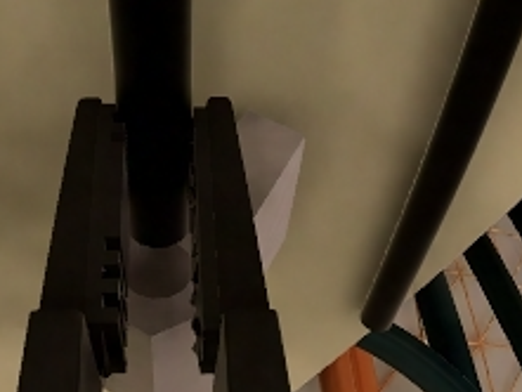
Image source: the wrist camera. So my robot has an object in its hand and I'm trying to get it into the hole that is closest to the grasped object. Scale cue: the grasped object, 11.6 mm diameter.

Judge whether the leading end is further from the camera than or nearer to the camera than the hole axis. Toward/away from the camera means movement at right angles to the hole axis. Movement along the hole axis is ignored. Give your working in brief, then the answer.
Leading end at (158,223), hole at (157,268)
Gap along the axis ≈ 7.9 mm
Pushed straight in, it lands at (159,250)
Its miss has a component of 17.9 px further from the camera
Scale that way ≈ 4.32 px/mm
Offset = 17.9 / 4.32 = 4.1 mm
Final answer: further
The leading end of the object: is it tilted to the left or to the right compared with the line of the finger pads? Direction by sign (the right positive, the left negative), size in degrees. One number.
0
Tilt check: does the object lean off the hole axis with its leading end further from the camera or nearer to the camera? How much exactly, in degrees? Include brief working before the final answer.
Leading end at (158,223)
30 mm back along its center line: (153,88)
If it were straight, that would be at (155,92)
The difference has a component of 4.4 px further from the camera
At about 4.28 px/mm, that's 4.4 / 4.28 = 1.0 mm
Its back end leans asin(1.0 / 30) = 2° that way, so its leading end points nearer to the camera
Final answer: 2° nearer
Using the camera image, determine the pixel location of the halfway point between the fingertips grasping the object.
(155,136)
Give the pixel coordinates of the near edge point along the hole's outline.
(158,299)
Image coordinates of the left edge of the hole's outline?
(120,269)
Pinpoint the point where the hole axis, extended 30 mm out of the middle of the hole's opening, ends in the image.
(153,151)
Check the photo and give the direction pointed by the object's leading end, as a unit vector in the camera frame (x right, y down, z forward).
[0.00, 0.65, 0.76]
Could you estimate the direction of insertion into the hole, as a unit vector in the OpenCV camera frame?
[-0.01, 0.63, 0.78]
